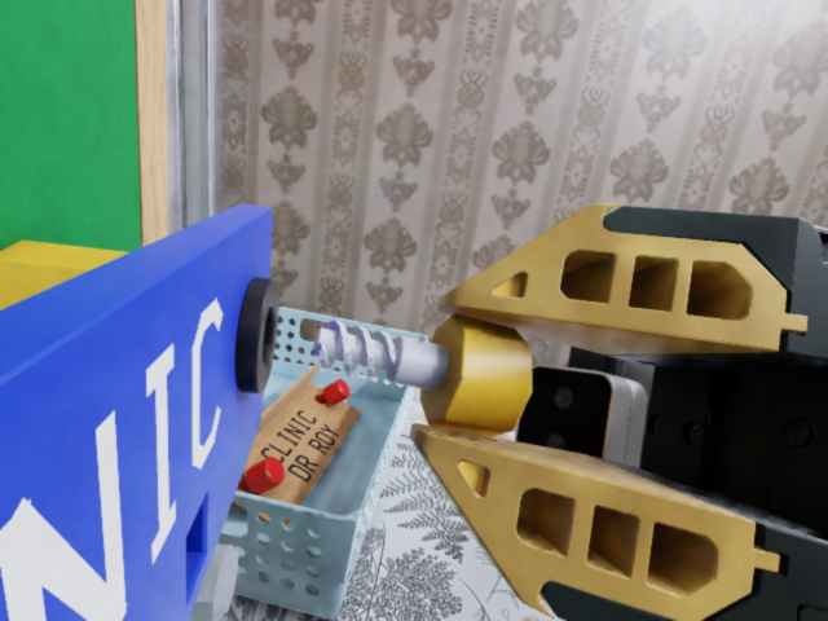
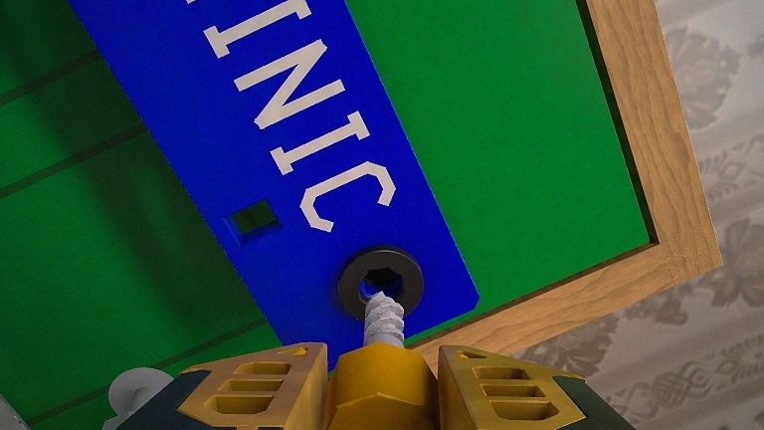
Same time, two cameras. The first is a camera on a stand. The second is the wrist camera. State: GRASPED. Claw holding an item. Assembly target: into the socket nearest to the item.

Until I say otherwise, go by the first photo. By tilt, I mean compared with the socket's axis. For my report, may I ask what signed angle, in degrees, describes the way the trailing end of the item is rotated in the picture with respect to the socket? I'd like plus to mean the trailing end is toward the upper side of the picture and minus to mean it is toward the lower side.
-7°
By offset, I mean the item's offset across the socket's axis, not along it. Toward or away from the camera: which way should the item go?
Away from the camera
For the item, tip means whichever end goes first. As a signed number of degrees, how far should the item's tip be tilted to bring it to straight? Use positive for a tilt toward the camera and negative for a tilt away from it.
-8°
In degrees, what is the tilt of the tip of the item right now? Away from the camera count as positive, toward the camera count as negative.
-8°
